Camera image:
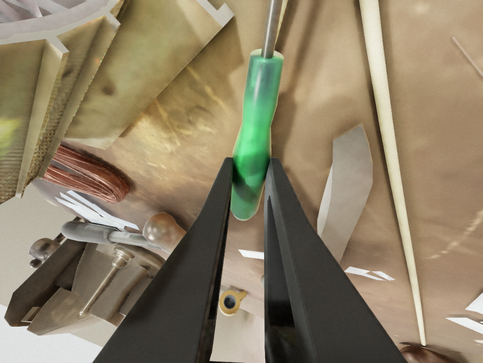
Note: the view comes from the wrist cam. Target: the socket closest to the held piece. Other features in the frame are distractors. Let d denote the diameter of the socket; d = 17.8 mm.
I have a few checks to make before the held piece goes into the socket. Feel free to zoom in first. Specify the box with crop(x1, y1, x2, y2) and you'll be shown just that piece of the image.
crop(110, 120, 340, 350)
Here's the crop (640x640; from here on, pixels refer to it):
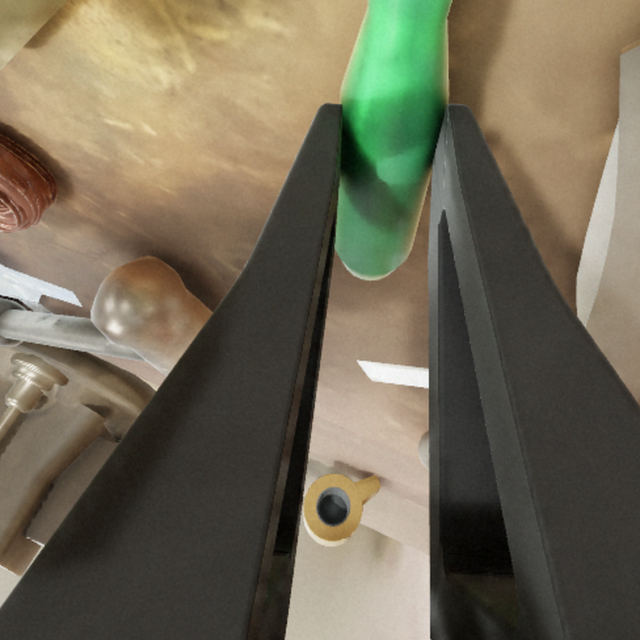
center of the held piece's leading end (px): (369, 257)
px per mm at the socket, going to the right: 1.8
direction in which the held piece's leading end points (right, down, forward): [-0.07, 0.59, 0.80]
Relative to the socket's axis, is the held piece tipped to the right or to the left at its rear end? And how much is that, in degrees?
left, 1°
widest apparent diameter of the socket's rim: 36 px
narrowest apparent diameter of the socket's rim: 31 px
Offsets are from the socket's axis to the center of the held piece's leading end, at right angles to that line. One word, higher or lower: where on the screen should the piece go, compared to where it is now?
lower
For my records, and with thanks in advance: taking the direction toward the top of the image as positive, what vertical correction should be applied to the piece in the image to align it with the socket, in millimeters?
-7 mm
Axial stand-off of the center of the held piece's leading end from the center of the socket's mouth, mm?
Can't tell exactly when looking along the axis: probably 239 to 277 mm. A look from the side would help.
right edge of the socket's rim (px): (349, 506)
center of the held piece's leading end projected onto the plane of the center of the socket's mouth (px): (329, 491)
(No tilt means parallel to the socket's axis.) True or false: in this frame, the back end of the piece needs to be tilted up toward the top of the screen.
True
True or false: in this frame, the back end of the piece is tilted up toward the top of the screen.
False
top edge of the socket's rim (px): (333, 488)
